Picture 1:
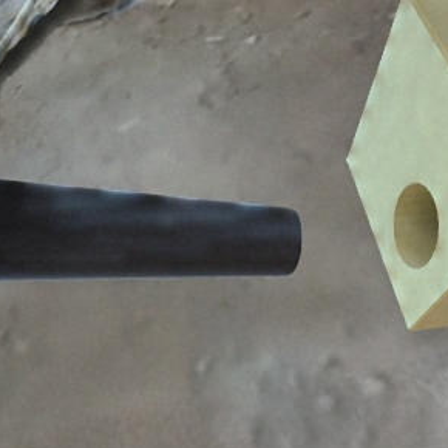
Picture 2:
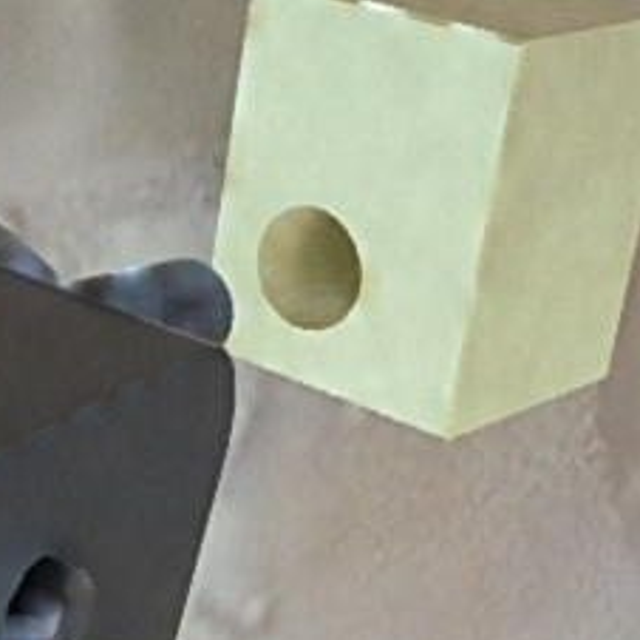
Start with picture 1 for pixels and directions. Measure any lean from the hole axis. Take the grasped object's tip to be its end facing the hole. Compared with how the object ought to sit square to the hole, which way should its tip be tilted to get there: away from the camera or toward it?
Toward it
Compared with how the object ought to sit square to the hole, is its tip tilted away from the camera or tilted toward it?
Away from the camera
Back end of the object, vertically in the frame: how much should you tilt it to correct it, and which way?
8°, down
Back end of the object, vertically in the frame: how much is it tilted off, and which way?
8°, up
